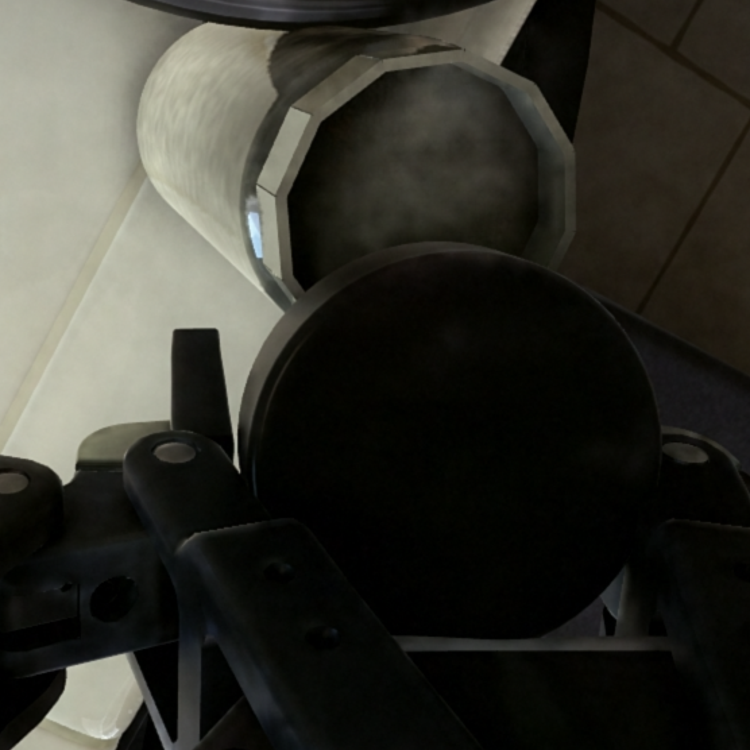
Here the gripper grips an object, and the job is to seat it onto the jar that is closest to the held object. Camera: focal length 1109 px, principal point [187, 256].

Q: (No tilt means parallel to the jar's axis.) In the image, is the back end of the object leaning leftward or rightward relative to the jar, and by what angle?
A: Leftward, 9°

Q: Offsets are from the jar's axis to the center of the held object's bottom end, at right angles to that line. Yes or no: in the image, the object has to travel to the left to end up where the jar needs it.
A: No

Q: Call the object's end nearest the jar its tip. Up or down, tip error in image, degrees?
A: Down 7°

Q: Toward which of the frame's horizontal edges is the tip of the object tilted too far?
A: Toward the bottom edge

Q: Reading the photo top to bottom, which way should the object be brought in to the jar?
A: Toward the top

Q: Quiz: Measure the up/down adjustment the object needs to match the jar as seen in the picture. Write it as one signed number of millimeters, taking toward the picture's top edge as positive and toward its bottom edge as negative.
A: +23.6 mm

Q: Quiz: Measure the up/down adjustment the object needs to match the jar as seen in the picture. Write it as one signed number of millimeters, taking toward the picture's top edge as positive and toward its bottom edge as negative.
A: +23.6 mm
